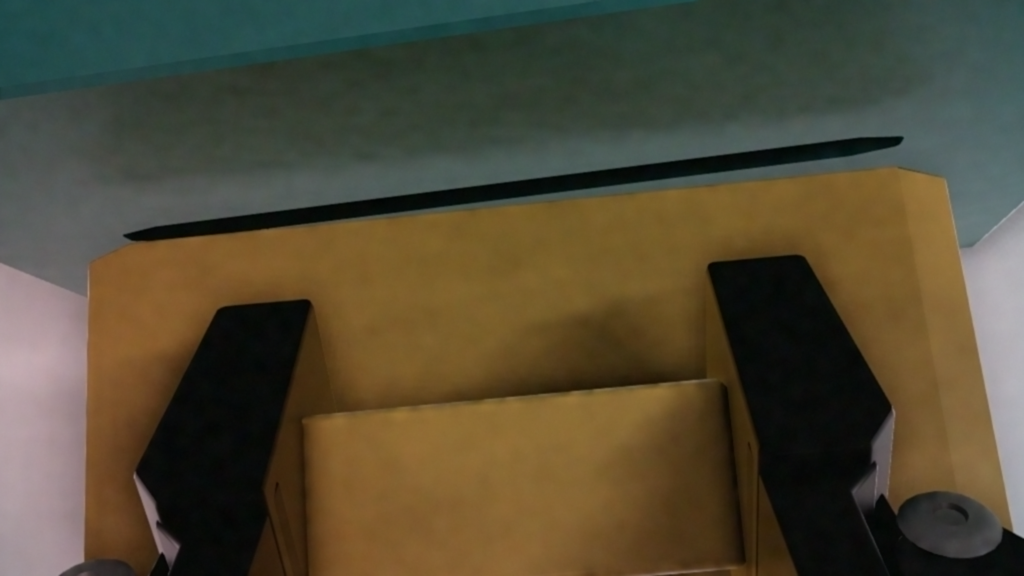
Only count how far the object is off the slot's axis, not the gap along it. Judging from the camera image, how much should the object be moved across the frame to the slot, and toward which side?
0.7 mm toward the left
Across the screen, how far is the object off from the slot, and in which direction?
0.7 mm to the right
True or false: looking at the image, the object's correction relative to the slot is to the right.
False
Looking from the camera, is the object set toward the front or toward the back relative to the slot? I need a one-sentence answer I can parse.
It is set toward the front.
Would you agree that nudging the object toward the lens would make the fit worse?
Yes
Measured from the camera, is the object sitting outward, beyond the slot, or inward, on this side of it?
Inward
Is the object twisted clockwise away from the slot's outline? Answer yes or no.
Yes
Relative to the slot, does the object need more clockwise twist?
No.
